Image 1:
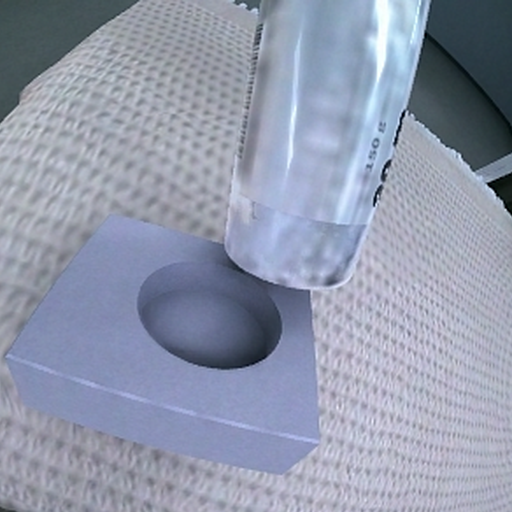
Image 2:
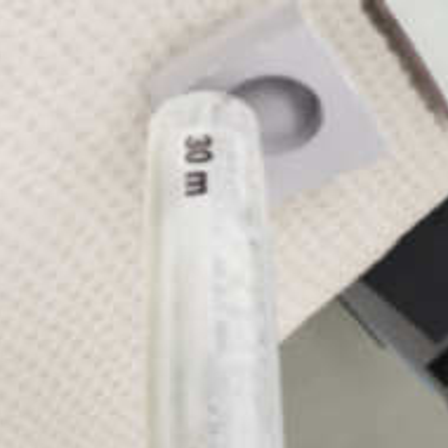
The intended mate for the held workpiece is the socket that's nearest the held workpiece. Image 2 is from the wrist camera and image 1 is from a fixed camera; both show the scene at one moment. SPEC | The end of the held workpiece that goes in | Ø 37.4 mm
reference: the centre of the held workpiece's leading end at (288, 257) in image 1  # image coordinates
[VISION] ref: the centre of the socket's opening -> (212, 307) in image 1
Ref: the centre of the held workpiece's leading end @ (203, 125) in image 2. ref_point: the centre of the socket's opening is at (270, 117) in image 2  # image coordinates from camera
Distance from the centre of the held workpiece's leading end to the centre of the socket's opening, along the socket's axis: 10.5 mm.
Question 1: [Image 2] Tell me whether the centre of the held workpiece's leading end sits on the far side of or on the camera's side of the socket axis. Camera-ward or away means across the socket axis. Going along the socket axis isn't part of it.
Camera's side
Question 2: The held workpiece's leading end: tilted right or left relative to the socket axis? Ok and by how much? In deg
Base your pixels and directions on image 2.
Right, 2°
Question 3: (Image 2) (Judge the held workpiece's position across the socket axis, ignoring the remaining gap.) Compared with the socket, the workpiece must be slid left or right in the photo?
Right
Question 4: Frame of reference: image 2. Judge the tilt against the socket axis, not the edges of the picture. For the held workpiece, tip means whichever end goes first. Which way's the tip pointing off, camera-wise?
Toward the camera.
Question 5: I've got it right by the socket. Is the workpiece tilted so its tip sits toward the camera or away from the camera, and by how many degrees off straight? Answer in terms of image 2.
Tip toward the camera, 12°
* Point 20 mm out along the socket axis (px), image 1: (234, 243)
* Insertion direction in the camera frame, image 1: [-0.29, 0.64, 0.71]
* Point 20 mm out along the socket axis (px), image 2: (276, 146)
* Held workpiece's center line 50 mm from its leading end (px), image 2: (206, 236)
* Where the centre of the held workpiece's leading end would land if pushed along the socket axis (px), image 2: (202, 111)
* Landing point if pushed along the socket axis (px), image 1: (275, 285)
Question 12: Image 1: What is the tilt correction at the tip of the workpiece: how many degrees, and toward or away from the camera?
6° away from the camera
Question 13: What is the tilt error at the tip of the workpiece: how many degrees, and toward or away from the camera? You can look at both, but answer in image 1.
6° toward the camera
